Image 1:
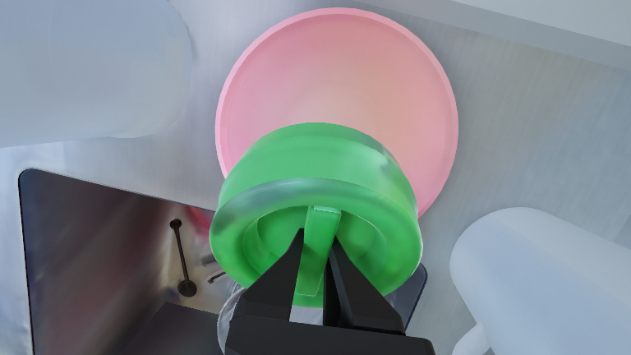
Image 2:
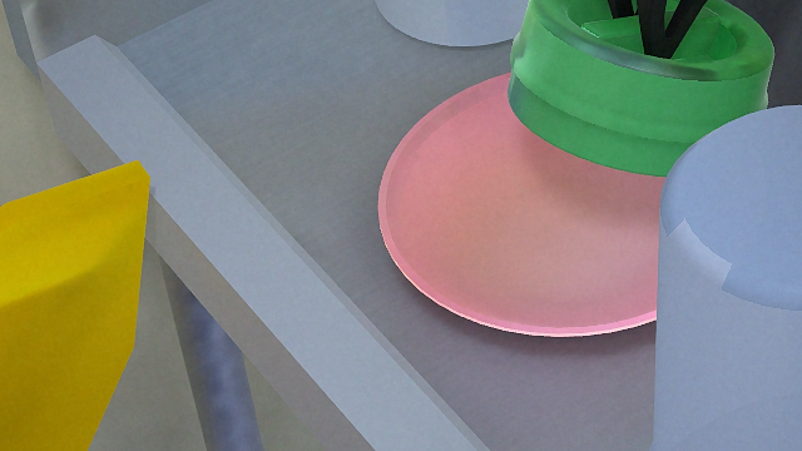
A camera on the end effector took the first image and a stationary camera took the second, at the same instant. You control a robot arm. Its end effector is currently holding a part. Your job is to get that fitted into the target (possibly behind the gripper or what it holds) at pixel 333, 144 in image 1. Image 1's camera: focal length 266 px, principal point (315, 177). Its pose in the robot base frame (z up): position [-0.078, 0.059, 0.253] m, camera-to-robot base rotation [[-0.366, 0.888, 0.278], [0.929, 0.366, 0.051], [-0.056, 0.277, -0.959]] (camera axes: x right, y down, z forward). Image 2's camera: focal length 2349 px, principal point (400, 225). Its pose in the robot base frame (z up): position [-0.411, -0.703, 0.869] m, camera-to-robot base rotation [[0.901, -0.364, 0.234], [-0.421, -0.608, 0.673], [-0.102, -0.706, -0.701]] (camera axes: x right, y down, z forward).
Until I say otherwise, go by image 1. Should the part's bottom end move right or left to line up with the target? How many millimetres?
Right, 10.7 mm
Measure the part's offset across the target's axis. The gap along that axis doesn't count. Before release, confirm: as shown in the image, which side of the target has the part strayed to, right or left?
Left
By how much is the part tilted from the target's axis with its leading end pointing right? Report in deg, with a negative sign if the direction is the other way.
0.3
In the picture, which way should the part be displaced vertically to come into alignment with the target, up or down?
Up
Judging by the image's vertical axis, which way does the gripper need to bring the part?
Up
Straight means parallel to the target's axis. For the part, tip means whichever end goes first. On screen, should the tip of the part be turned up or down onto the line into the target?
down
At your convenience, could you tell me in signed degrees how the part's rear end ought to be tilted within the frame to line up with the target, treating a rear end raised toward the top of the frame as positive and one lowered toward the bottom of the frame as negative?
+23.3°
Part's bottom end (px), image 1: (318, 196)
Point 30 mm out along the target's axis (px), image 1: (333, 151)
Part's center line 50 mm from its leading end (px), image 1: (314, 254)
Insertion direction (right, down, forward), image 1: [0.06, -0.28, 0.96]
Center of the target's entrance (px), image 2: (570, 190)
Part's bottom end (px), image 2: (628, 118)
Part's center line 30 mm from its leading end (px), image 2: (641, 65)
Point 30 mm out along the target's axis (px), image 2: (567, 147)
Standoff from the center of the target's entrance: 30.1 mm
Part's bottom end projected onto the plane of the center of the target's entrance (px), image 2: (630, 162)
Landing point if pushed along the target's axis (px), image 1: (320, 184)
